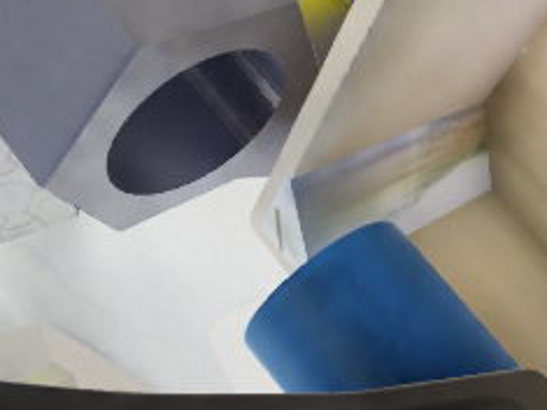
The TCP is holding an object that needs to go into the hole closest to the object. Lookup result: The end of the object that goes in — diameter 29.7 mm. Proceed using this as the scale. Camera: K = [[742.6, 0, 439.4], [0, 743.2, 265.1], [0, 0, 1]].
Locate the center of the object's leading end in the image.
(319, 280)
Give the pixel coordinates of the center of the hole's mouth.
(201, 126)
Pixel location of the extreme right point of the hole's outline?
(283, 65)
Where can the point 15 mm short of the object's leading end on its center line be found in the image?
(380, 354)
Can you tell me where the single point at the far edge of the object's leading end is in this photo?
(333, 296)
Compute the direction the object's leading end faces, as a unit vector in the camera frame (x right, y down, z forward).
[-0.65, -0.75, 0.16]
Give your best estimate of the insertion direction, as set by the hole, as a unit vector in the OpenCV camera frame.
[-0.64, -0.75, 0.15]
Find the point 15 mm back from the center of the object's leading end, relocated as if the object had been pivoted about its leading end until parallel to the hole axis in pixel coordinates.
(380, 354)
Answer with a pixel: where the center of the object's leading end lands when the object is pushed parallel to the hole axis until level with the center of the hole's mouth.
(193, 126)
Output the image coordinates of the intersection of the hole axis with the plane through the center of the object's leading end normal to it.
(326, 278)
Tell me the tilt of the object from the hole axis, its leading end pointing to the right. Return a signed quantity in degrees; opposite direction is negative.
-0.4
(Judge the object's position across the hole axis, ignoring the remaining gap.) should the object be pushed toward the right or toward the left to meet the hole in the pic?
toward the right
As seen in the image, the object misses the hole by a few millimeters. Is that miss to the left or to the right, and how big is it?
To the left, 1 mm
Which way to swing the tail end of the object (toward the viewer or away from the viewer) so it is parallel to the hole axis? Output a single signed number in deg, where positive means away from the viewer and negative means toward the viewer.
0.6
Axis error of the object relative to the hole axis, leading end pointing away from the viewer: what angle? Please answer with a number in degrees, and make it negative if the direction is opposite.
0.6
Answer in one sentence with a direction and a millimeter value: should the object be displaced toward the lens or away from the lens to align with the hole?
It should be displaced 2 mm away from the lens.
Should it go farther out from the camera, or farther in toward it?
Farther out from the camera, 2 mm.
